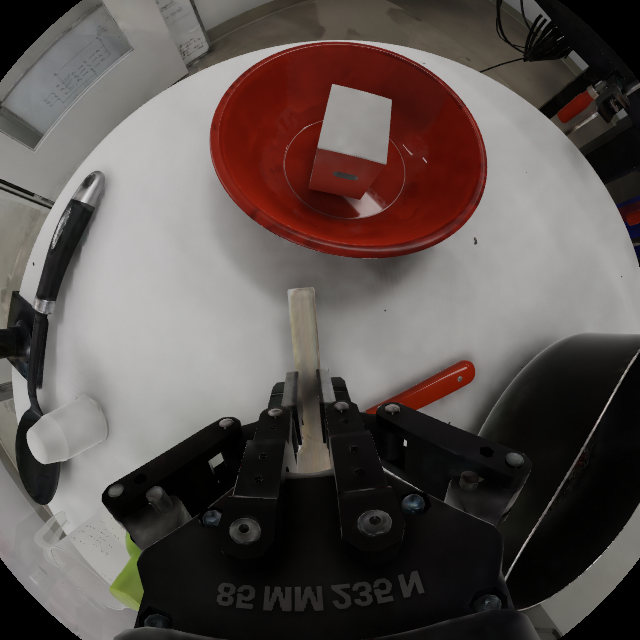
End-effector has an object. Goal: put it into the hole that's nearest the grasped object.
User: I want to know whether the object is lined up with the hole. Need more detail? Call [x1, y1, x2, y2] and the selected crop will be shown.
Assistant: [150, 60, 500, 410]
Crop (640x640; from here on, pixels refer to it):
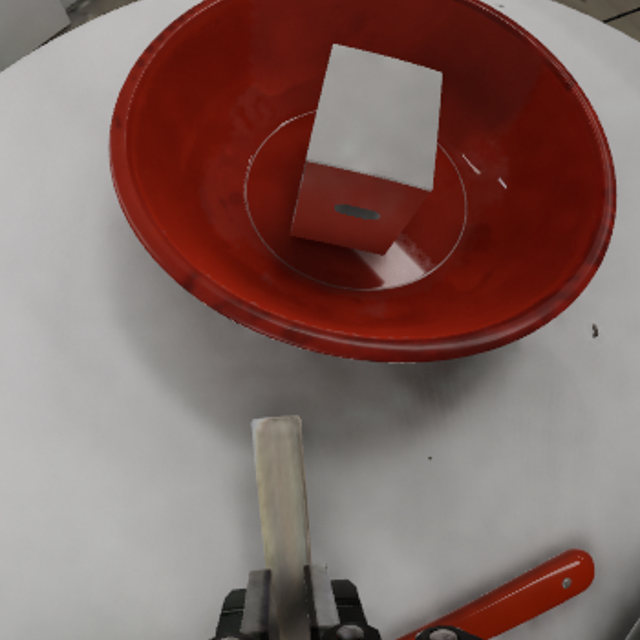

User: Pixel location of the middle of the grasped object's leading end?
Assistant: x=275, y=417

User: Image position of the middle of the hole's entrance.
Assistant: x=357, y=212

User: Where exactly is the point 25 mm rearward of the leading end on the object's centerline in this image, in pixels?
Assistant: x=283, y=506

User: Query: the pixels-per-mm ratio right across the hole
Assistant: 3.2

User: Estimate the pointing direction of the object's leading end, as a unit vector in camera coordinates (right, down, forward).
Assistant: [-0.09, -1.00, -0.04]

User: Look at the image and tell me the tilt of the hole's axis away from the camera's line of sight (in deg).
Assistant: 61

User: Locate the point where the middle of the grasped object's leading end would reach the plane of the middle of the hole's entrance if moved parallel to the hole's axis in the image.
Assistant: x=316, y=197

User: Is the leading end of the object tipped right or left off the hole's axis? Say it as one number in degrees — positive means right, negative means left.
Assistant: -14

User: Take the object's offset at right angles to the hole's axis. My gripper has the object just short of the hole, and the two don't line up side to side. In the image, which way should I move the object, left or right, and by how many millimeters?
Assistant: Right, 13.3 mm

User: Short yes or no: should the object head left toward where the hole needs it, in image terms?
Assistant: No

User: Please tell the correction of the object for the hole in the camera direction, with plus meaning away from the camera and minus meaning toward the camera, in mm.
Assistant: +5.2 mm

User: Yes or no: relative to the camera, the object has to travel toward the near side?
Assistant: No

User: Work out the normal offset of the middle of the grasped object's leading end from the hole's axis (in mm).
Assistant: 14.2
